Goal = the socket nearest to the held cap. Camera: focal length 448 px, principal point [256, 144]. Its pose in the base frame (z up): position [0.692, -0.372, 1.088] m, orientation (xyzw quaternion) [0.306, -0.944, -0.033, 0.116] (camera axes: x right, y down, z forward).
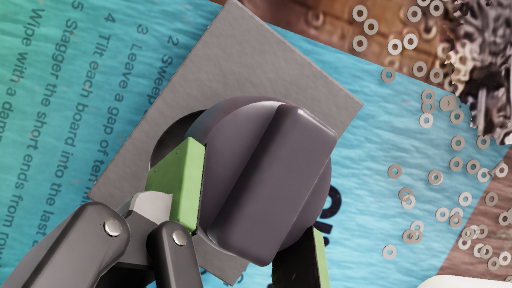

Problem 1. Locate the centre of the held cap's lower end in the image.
[247, 171]

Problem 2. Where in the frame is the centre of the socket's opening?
[213, 172]

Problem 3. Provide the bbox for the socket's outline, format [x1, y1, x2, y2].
[149, 109, 275, 233]

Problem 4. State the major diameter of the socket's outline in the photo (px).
127

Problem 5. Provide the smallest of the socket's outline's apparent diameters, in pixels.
123

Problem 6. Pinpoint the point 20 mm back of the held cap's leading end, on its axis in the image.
[271, 182]

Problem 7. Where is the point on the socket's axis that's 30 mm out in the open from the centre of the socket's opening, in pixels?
[221, 185]

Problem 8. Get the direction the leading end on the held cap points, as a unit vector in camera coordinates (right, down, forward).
[-0.45, -0.15, 0.88]

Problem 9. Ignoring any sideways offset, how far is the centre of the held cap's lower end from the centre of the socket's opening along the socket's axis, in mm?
Can't tell exactly from nearly end-on: probably 41 to 64 mm. A side view would settle it.

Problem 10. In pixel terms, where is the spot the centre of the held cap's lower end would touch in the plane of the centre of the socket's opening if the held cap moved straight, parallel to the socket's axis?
[231, 154]

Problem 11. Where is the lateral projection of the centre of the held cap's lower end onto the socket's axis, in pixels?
[225, 193]

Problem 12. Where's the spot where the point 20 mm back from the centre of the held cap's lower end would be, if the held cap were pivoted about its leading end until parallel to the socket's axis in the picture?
[257, 182]

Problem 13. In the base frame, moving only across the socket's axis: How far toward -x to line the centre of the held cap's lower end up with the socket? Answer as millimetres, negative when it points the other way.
-2.2

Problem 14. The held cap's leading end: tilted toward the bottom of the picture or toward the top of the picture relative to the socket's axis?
Up

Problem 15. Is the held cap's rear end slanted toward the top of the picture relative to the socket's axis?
No

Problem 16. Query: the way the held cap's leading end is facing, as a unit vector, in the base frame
[0.23, 0.13, -0.97]

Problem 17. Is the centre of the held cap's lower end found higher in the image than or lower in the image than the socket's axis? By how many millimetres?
8.5 mm higher

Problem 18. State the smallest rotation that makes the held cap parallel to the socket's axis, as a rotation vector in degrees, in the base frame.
[-7, 13, 0]

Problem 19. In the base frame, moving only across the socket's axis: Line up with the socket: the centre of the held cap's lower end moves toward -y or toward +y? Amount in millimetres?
12.2 mm +y

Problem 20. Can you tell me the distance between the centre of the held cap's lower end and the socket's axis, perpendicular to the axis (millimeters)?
12.4
